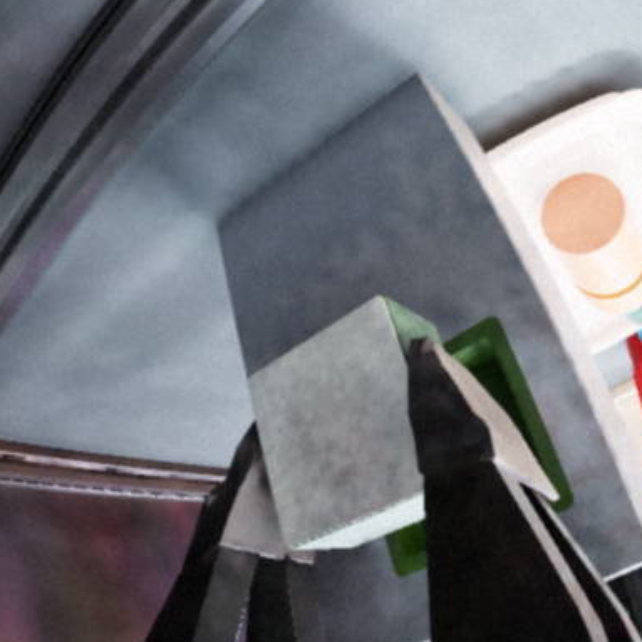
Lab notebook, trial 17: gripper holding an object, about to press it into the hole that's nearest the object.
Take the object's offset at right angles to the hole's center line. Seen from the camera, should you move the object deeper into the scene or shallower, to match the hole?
Shallower
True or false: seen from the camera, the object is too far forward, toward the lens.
False
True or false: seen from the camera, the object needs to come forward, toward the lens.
True
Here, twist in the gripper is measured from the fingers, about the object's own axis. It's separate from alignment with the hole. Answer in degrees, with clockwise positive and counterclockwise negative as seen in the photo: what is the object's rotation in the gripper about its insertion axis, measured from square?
-4°
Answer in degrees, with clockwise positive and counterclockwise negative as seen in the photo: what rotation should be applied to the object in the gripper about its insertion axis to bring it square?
+4°
